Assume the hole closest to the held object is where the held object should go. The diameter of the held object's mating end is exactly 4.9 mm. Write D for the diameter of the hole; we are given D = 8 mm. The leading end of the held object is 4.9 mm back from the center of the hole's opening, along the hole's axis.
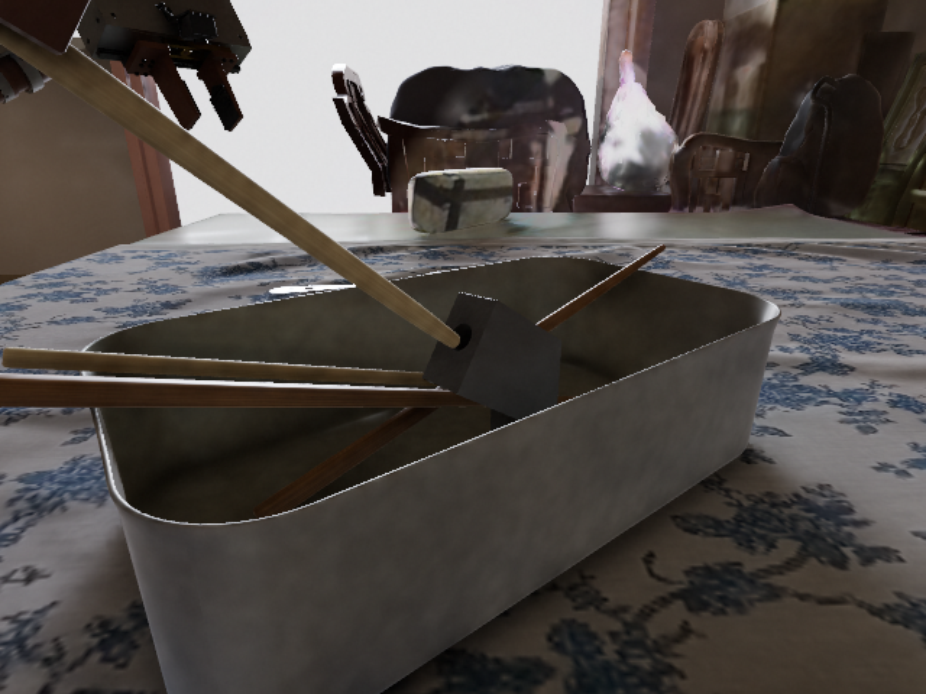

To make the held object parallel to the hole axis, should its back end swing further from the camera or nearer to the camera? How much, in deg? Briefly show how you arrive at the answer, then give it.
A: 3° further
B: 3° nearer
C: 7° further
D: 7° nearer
Leading end at (455, 342)
50 mm back along its center line: (305, 235)
If it were straight, that would be at (286, 256)
The difference has a component of 5.3 px nearer to the camera
At about 2.1 px/mm, that's 5.3 / 2.1 = 2.5 mm
Its back end leans asin(2.5 / 50) = 3° that way, so its leading end points further from the camera
So: A
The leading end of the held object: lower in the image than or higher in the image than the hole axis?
lower
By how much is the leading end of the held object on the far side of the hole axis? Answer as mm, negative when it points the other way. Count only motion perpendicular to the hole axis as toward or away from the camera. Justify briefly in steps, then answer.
Leading end at (455, 342), hole at (460, 337)
Gap along the axis ≈ 4.9 mm
Pushed straight in, it lands at (467, 348)
Its miss has a component of 11.9 px nearer to the camera
Scale that way ≈ 2.51 px/mm
Offset = 11.9 / 2.51 = 4.7 mm
So: -4.7
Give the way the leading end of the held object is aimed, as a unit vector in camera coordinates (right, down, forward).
[0.57, 0.41, 0.71]
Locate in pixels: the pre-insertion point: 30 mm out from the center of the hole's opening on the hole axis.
(376, 292)
